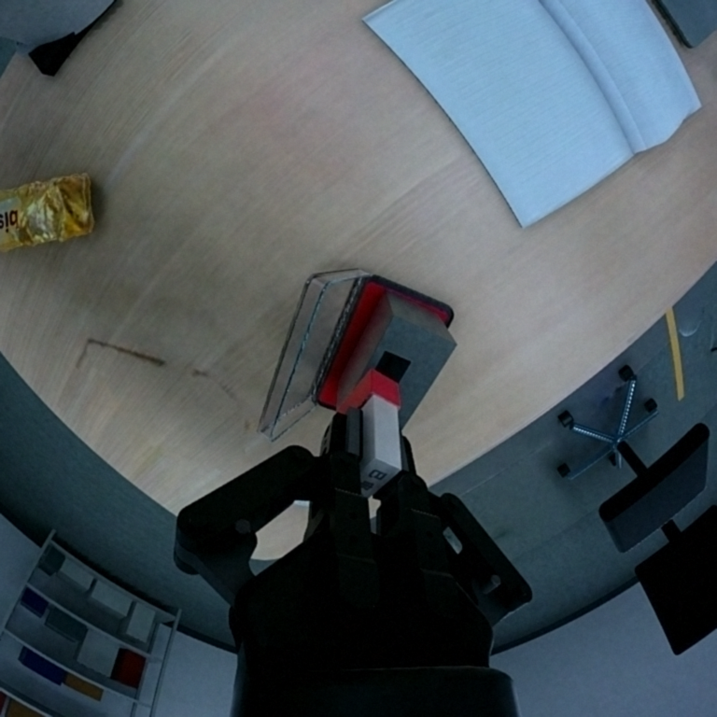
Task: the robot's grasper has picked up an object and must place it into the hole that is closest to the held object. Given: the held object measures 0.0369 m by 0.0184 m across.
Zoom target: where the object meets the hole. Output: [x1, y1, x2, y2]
[180, 290, 470, 580]
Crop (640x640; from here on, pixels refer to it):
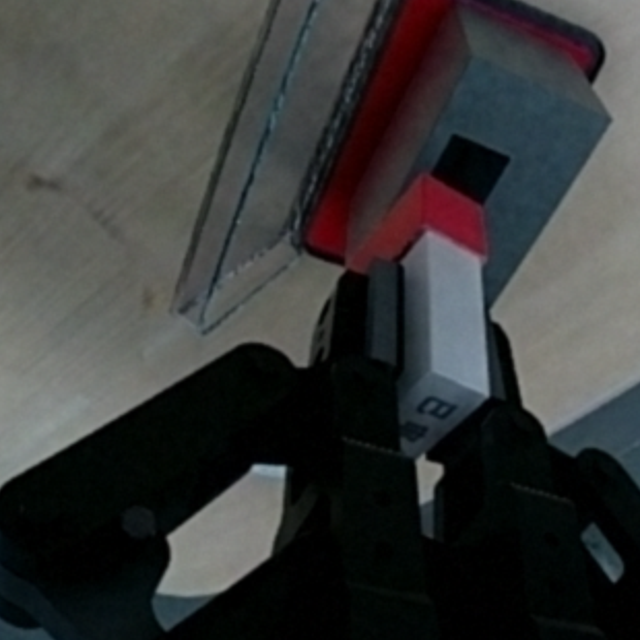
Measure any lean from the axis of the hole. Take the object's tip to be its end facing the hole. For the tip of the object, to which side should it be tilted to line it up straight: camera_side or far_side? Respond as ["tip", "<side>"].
["tip", "far_side"]
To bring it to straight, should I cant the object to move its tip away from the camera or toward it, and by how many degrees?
Tip away from the camera, 3°
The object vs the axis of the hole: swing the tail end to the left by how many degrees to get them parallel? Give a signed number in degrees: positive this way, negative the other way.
-2
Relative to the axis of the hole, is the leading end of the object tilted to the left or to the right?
right
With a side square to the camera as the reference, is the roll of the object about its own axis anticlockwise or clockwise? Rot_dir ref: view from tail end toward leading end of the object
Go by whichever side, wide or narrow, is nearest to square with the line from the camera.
clockwise
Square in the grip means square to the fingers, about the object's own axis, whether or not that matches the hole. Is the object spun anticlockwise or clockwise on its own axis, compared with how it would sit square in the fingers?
clockwise
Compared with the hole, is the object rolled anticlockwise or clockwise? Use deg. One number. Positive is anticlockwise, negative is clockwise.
-8
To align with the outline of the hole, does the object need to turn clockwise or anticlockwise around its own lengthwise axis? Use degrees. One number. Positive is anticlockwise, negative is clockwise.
8
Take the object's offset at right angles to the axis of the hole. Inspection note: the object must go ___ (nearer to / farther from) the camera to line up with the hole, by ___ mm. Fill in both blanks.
Farther from, 9 mm
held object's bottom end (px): (411, 238)
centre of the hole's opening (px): (453, 196)
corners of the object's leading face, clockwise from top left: (422, 171), (482, 205), (401, 297), (344, 267)
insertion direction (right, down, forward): [-0.02, -0.45, 0.89]
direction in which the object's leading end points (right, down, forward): [0.02, -0.50, 0.86]
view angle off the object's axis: 37°
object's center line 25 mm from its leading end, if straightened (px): (415, 296)
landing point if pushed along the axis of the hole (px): (407, 175)
